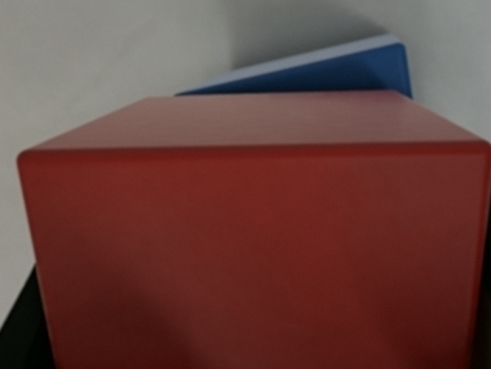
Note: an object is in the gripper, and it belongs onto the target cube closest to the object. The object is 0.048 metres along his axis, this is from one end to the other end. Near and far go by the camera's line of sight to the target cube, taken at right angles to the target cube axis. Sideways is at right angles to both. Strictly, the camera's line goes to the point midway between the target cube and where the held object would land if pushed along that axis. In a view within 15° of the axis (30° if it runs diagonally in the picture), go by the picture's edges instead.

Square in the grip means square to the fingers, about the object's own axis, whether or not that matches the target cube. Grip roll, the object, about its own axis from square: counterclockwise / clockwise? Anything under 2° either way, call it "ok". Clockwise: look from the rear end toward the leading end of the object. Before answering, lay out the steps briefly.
Across its leading end, its midline runs from (155, 210) to (391, 206)
Square in the fingers, that would run from (158, 227) to (391, 188)
So it's rolled about 9° clockwise
So: Clockwise
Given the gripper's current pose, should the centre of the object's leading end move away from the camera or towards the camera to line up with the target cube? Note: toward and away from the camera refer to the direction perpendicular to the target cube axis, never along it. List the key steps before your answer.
Leading end at (272, 208), target cube at (304, 185)
Gap along the axis ≈ 7.3 mm
Pushed straight on, it lands at (278, 196)
Its miss has a component of 20.9 px away from the camera
Scale that way ≈ 4.36 px/mm
Offset = 20.9 / 4.36 = 4.8 mm
So: Towards
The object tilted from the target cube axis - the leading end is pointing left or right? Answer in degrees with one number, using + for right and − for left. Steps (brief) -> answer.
Leading end at (272, 208)
30 mm back along its center line: (264, 275)
If it were straight, that would be at (235, 280)
The difference has a component of 24.7 px right
At about 6.79 px/mm, that's 24.7 / 6.79 = 3.6 mm
Its rear end leans asin(3.6 / 30) = 7° that way, so its leading end points left
So: -7
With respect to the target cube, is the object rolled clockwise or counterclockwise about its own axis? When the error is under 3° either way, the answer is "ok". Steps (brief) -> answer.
Across its leading end, its midline runs from (155, 210) to (391, 206)
Matched to the target cube, that would run from (159, 231) to (390, 183)
So it's rolled about 11° clockwise
So: Clockwise
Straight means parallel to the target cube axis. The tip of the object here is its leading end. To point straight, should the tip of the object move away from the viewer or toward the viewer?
toward
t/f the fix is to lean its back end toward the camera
false
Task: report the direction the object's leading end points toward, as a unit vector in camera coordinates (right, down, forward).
[0.05, -0.32, 0.95]
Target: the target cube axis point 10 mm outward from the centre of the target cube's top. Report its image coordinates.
(298, 201)
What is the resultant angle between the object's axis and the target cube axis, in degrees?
9°
